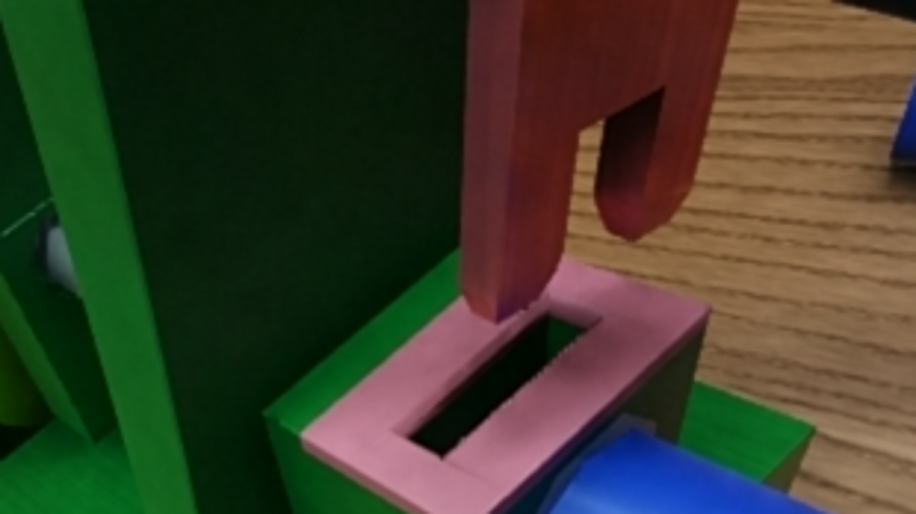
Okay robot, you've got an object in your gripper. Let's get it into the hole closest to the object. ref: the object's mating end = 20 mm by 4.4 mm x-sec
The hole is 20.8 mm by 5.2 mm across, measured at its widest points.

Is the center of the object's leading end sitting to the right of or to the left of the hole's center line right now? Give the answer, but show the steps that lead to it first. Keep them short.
Lower end at (571, 267), hole at (498, 371)
Gap along the axis ≈ 10.6 mm
Pushed straight in, it lands at (562, 373)
Its miss has a component of 64.5 px right
Scale that way ≈ 11.91 px/mm
Offset = 64.5 / 11.91 = 5.4 mm
Answer: right

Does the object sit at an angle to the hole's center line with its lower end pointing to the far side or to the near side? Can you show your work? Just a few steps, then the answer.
If it were straight, the object would be seen about 54° from end-on
It's seen about 60° from end-on
Its upper end leans 60 - 54 = 6° to the far side, so its lower end points to the near side
Answer: near side

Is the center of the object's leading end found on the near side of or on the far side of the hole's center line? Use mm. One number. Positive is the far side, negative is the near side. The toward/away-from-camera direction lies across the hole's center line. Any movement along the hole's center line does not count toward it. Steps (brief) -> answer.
Lower end at (571, 267), hole at (498, 371)
Gap along the axis ≈ 10.6 mm
Pushed straight in, it lands at (562, 373)
Its miss has a component of 6.0 px to the near side
Scale that way ≈ 7.71 px/mm
Offset = 6.0 / 7.71 = 0.8 mm
Answer: -0.8

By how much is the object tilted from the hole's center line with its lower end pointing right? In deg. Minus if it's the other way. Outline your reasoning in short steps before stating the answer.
Lower end at (571, 267)
10 mm back along its center line: (592, 130)
If it were straight, that would be at (582, 138)
The difference has a component of 10.0 px right
At about 16.14 px/mm, that's 10.0 / 16.14 = 0.6 mm
Its upper end leans asin(0.6 / 10) = 3° that way, so its lower end points left
Answer: -3

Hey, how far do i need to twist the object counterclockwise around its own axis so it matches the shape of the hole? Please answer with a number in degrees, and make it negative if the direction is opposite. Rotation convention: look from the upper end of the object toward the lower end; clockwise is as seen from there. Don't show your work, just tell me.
6

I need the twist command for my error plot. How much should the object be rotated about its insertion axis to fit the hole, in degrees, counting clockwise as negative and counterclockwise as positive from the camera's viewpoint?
6°
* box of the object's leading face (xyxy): [460, 208, 679, 333]
